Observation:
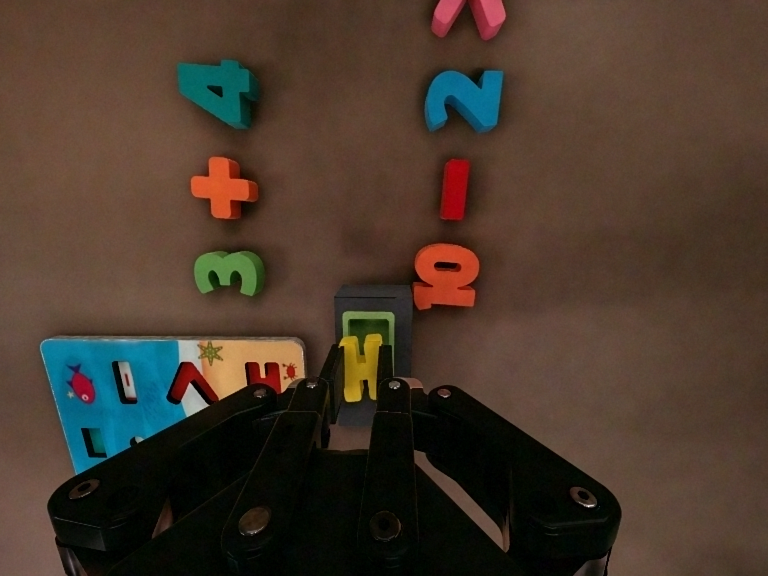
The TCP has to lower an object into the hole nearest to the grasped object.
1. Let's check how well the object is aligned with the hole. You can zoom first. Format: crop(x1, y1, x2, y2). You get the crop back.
crop(280, 280, 440, 440)
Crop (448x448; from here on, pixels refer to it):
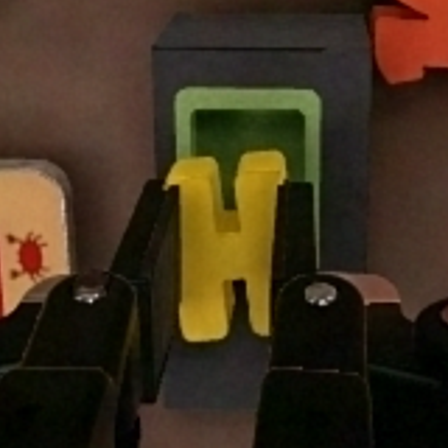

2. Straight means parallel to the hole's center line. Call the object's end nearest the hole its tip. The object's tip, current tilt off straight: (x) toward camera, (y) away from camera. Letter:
y

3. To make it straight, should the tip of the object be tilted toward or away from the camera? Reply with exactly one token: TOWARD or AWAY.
TOWARD

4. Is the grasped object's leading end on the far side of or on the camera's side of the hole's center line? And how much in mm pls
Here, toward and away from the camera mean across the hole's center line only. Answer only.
far side, 8 mm

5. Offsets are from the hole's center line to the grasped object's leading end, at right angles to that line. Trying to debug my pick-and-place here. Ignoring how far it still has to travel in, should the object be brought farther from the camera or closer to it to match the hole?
Closer

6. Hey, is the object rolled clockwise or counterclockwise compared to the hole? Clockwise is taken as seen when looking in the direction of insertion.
counterclockwise
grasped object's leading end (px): (237, 231)
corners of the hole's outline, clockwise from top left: (189, 107), (305, 108), (304, 260), (193, 258)
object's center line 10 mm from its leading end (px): (232, 251)
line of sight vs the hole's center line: 25°
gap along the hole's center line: 4 mm
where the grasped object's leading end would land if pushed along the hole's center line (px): (238, 223)
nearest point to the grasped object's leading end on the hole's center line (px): (247, 193)
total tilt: 6°
